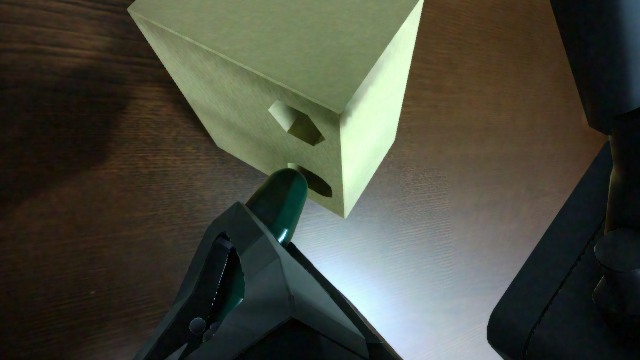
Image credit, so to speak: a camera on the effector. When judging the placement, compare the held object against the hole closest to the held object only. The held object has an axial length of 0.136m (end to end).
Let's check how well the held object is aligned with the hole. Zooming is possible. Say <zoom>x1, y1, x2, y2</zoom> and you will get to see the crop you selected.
<zoom>110, 80, 390, 360</zoom>
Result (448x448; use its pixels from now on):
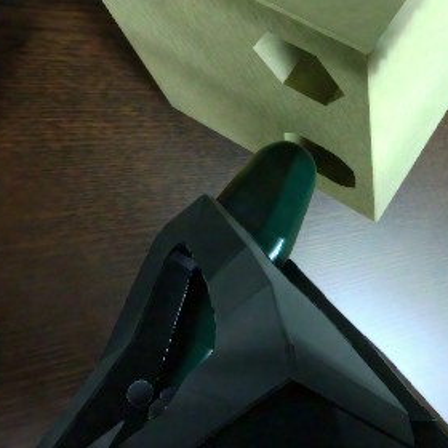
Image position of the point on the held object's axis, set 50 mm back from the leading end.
(185, 347)
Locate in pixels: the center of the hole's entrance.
(320, 160)
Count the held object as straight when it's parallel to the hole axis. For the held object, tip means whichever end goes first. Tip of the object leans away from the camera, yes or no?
Yes
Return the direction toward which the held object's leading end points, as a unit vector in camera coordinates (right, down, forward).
[0.44, -0.82, 0.37]
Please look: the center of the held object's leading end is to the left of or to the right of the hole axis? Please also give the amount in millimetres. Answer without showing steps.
left, 6 mm
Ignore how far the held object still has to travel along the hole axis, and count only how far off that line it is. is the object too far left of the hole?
yes
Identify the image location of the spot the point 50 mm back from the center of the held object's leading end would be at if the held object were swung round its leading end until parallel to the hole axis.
(166, 335)
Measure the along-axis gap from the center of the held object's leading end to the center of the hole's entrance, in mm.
3 mm
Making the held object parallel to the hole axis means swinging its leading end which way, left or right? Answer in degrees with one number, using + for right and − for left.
5
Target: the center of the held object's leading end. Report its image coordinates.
(298, 147)
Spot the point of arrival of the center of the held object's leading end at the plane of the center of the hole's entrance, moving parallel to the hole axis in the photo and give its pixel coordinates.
(304, 138)
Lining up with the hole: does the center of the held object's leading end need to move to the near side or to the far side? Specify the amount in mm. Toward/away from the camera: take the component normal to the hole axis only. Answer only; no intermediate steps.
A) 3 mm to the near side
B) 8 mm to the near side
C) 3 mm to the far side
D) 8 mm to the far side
D
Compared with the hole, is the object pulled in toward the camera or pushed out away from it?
Pulled in
